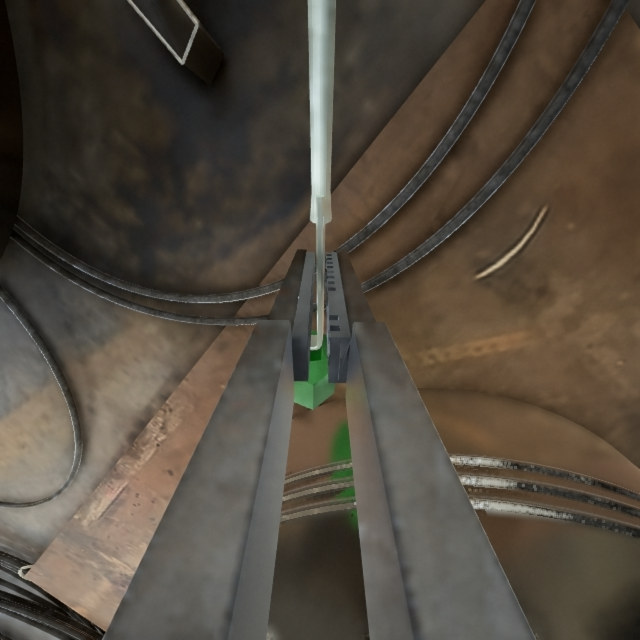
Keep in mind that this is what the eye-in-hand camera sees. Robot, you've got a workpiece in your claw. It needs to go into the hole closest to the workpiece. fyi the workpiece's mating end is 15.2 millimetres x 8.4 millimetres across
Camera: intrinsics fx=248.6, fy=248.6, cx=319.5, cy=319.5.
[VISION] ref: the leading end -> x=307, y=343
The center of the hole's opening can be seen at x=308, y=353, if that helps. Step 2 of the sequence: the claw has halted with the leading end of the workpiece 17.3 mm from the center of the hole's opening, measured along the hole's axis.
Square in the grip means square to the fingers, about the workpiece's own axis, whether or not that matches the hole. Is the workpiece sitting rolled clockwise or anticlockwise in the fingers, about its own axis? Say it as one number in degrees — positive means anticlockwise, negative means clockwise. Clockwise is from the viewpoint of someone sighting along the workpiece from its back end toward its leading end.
-5
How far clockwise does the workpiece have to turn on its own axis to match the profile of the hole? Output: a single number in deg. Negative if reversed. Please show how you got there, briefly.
Across its leading end, its midline runs from x=295, y=342 to x=319, y=344
Matched to the hole, that would run from x=295, y=344 to x=319, y=341
So it's rolled about 15° clockwise
=> -15
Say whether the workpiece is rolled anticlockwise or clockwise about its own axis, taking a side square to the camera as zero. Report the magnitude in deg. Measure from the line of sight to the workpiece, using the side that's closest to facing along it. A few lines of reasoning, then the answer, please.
Across its leading end, its midline runs from x=295, y=342 to x=319, y=344
Square to the camera, that would run from x=295, y=344 to x=319, y=342
So it's rolled about 10° clockwise
=> 10° clockwise
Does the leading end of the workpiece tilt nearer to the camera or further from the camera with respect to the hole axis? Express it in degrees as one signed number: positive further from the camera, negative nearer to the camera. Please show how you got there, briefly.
If it were straight, the workpiece would be seen about 30° from end-on
It's seen about 38° from end-on
Its back end leans 38 - 30 = 8° further from the camera, so its leading end points nearer to the camera
=> -8
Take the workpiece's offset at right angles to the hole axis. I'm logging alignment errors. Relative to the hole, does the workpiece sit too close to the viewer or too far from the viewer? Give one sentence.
It sits too close to the viewer.
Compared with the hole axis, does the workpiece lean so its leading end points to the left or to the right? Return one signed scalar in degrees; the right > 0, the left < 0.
+1
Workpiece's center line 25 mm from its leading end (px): x=305, y=306
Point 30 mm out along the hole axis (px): x=308, y=323
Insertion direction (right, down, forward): [-0.03, 0.57, 0.82]
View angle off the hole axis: 27°
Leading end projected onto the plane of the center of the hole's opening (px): x=307, y=359
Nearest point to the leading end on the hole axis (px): x=308, y=338
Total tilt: 8°
